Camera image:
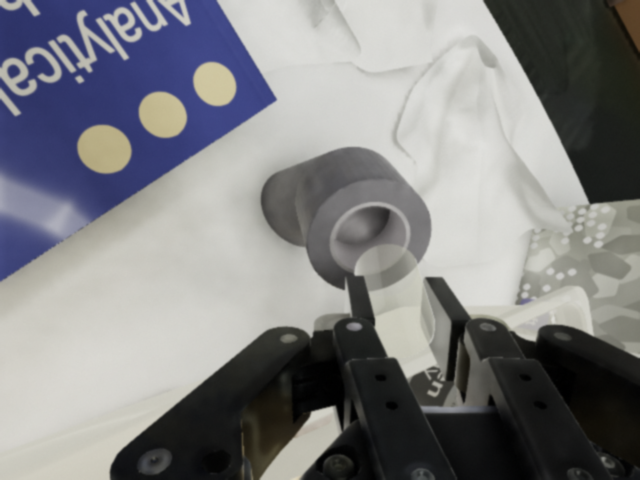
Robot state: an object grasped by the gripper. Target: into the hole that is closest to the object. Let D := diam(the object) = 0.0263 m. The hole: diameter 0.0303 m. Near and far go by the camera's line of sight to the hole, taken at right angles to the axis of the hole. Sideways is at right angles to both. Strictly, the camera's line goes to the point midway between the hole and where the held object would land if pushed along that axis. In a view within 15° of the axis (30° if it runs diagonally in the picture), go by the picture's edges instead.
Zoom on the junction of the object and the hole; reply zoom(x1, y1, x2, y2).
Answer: zoom(290, 200, 480, 390)
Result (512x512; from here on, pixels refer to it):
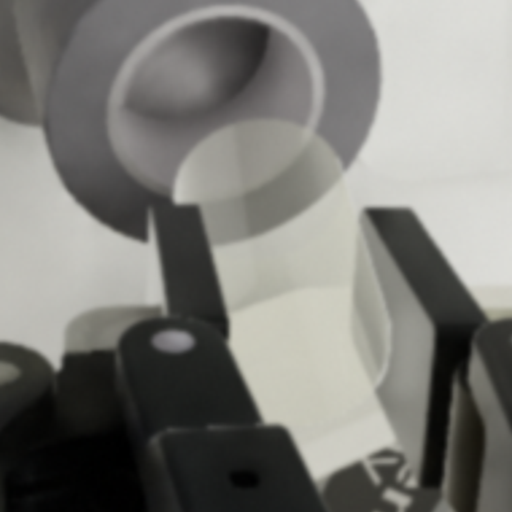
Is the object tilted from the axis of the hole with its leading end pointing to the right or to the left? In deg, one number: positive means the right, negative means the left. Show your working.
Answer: Leading end at (258, 191)
30 mm back along its center line: (287, 318)
If it were straight, that would be at (322, 312)
The difference has a component of 33.4 px to the left
At about 7.51 px/mm, that's 33.4 / 7.51 = 4.4 mm
Its rear end leans asin(4.4 / 30) = 8° that way, so its leading end points to the right
=> 8
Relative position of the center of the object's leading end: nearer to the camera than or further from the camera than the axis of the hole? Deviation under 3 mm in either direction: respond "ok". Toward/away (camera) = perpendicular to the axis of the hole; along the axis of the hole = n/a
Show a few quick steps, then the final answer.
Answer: Leading end at (258, 191), hole at (216, 107)
Gap along the axis ≈ 3.4 mm
Pushed straight in, it lands at (252, 180)
Its miss has a component of 81.2 px further from the camera
Scale that way ≈ 5.36 px/mm
Offset = 81.2 / 5.36 = 15.1 mm
=> Further
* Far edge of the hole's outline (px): (254, 179)
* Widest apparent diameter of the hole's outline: 201 px
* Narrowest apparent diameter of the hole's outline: 168 px
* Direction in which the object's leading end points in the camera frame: [0.00, -0.50, 0.86]
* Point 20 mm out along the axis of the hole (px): (253, 177)
